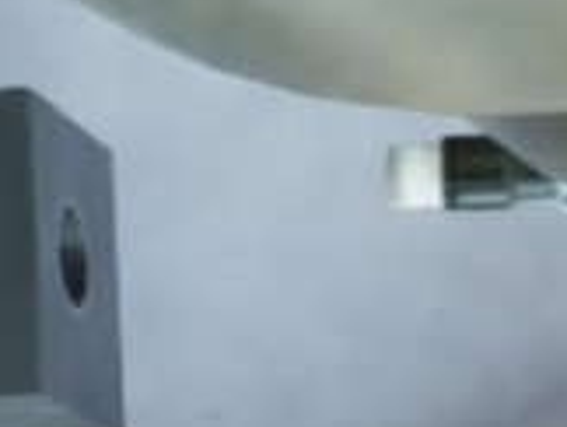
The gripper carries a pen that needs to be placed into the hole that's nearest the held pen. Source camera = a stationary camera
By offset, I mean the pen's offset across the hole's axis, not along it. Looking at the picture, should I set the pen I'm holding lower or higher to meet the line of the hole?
lower
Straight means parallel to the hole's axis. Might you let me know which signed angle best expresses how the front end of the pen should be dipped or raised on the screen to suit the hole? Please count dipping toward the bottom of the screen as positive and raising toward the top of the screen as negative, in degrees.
+4°
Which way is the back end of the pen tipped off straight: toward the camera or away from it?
The back end is tipped away from the camera.
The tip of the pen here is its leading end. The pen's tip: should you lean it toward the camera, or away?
away
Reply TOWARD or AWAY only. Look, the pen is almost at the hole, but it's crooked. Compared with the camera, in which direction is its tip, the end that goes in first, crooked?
TOWARD
